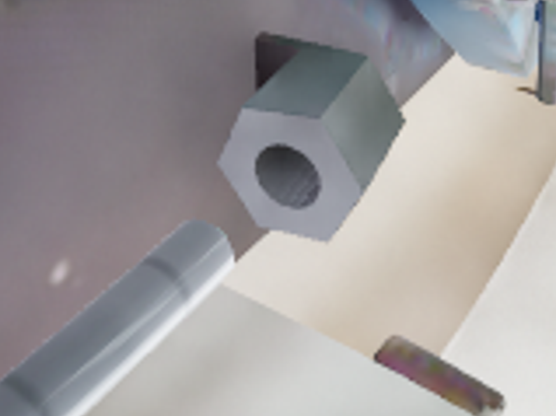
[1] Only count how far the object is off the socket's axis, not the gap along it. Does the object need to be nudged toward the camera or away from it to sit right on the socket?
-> Away from it

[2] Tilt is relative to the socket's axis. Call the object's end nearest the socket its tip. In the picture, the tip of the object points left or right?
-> right

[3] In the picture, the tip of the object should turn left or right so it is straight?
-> left

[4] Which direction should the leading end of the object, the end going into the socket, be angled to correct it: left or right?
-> left

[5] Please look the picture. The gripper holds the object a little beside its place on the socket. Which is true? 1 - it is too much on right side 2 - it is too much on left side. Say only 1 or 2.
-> 2

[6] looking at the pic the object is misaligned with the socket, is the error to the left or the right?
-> to the left

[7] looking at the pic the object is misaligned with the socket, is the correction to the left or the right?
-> to the right
